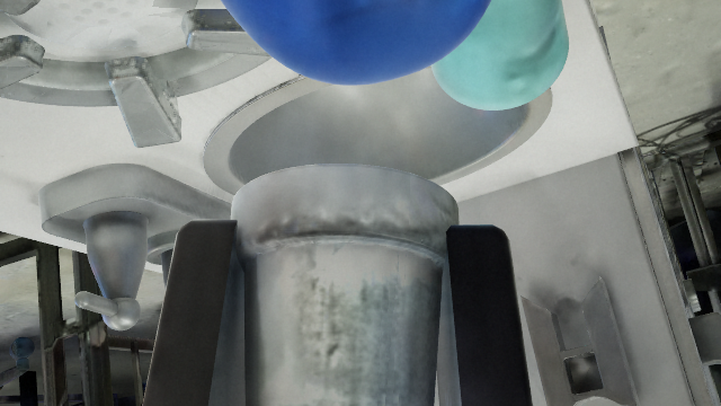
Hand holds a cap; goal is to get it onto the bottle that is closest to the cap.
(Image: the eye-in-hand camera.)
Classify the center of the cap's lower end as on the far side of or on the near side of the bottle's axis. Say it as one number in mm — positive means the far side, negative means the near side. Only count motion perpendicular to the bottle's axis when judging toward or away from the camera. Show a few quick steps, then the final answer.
Leading end at (345, 208), bottle at (379, 49)
Gap along the axis ≈ 18.2 mm
Pushed straight on, it lands at (319, 67)
Its miss has a component of 5.5 px to the far side
Scale that way ≈ 4.08 px/mm
Offset = 5.5 / 4.08 = 1.3 mm
Final answer: 1.3
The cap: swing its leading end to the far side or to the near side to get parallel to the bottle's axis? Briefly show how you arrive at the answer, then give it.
If it were straight, the cap would be seen about 71° from end-on
It's seen about 68° from end-on
Its tail end leans 71 - 68 = 3° to the near side, so its leading end points to the far side
Final answer: near side
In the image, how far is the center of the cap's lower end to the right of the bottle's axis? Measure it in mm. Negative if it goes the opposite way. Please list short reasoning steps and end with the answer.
Leading end at (345, 208), bottle at (379, 49)
Gap along the axis ≈ 18.2 mm
Pushed straight on, it lands at (319, 67)
Its miss has a component of 62.9 px left
Scale that way ≈ 8.38 px/mm
Offset = 62.9 / 8.38 = 7.5 mm
Final answer: -7.5
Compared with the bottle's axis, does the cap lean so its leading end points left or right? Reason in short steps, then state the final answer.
Leading end at (345, 208)
20 mm back along its center line: (340, 387)
If it were straight, that would be at (378, 385)
The difference has a component of 36.8 px left
At about 9.53 px/mm, that's 36.8 / 9.53 = 3.9 mm
Its tail end leans asin(3.9 / 20) = 11° that way, so its leading end points right
Final answer: right
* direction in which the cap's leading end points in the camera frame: [0.02, -0.93, 0.38]
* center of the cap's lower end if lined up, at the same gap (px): (410, 191)
